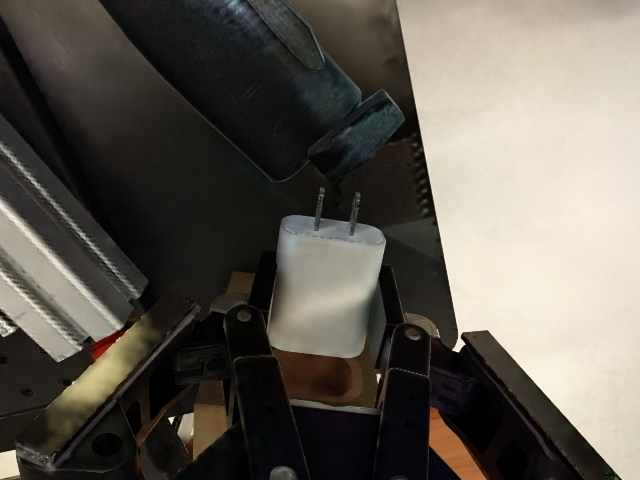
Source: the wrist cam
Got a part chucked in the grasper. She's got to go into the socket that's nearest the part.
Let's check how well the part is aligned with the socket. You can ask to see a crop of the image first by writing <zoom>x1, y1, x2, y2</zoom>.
<zoom>180, 110, 470, 400</zoom>
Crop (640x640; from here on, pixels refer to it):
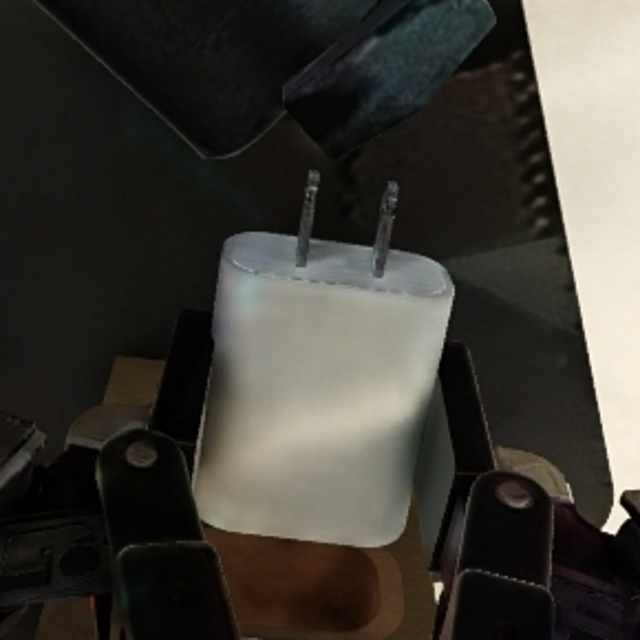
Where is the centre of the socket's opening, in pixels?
(273, 577)
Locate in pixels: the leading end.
(297, 505)
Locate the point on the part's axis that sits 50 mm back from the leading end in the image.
(340, 247)
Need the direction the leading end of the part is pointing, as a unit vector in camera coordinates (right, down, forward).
[-0.15, 0.92, 0.36]
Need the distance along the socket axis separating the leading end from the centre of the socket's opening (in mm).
14.4 mm
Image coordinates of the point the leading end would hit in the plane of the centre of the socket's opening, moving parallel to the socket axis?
(287, 565)
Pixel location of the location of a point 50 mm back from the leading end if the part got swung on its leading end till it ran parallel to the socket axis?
(335, 260)
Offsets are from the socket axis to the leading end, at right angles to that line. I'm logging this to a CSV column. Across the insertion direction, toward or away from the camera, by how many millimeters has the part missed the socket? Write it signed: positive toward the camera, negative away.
-3.9
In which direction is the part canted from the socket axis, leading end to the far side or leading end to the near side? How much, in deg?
Near side, 7 degrees
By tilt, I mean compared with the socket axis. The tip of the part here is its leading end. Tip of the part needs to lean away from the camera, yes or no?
Yes
